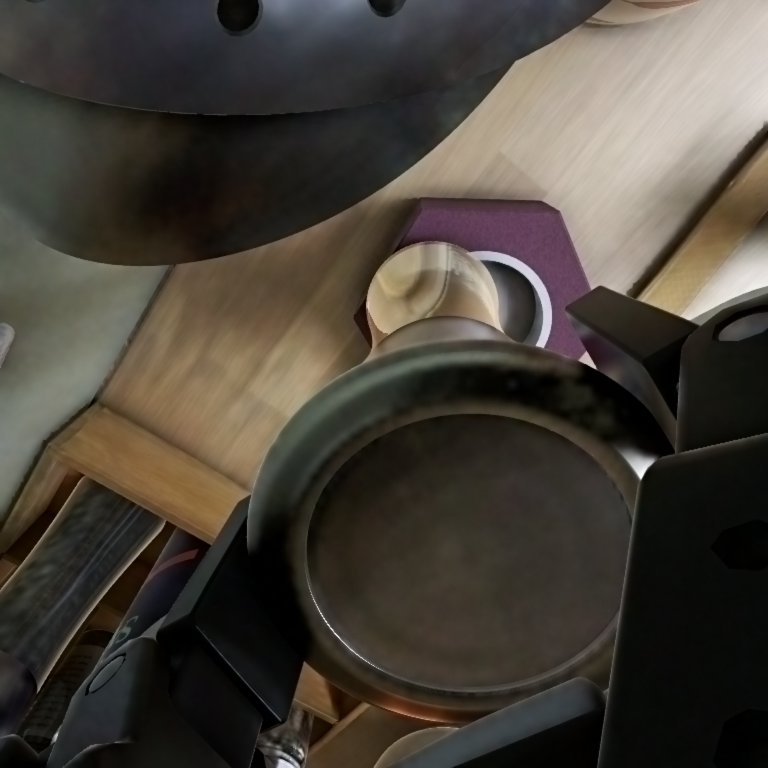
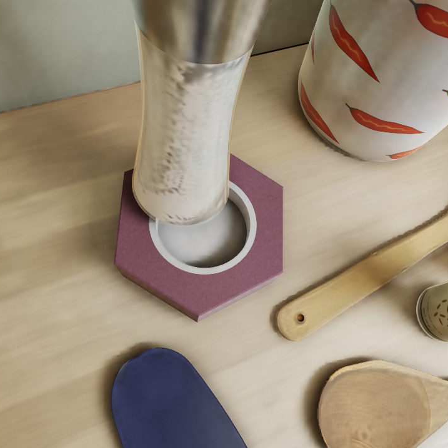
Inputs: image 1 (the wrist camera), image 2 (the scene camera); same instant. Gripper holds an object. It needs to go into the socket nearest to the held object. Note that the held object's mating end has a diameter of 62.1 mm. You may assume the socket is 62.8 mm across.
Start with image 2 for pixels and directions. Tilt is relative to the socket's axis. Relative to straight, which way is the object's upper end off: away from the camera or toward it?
Its upper end is off away from the camera.
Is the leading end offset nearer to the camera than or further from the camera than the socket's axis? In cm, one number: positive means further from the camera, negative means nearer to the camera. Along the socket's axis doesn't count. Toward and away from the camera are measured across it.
2.11
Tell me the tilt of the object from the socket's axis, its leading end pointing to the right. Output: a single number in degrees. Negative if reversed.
-3
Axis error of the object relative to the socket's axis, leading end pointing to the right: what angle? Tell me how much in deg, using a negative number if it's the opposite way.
-3
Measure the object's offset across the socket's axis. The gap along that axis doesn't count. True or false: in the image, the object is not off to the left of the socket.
False
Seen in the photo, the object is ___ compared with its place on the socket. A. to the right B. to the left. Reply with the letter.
B
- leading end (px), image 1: [431, 308]
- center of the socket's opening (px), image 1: [478, 323]
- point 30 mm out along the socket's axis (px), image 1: [486, 345]
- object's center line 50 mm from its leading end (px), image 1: [435, 333]
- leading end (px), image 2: [181, 185]
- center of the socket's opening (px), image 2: [204, 222]
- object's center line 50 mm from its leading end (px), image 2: [186, 139]
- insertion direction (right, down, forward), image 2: [-0.20, 0.26, 0.94]
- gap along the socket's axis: 1.03 cm
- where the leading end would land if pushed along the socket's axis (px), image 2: [181, 191]
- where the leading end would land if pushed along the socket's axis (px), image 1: [431, 302]
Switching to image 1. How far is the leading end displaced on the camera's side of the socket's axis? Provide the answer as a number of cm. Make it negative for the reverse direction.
1.64
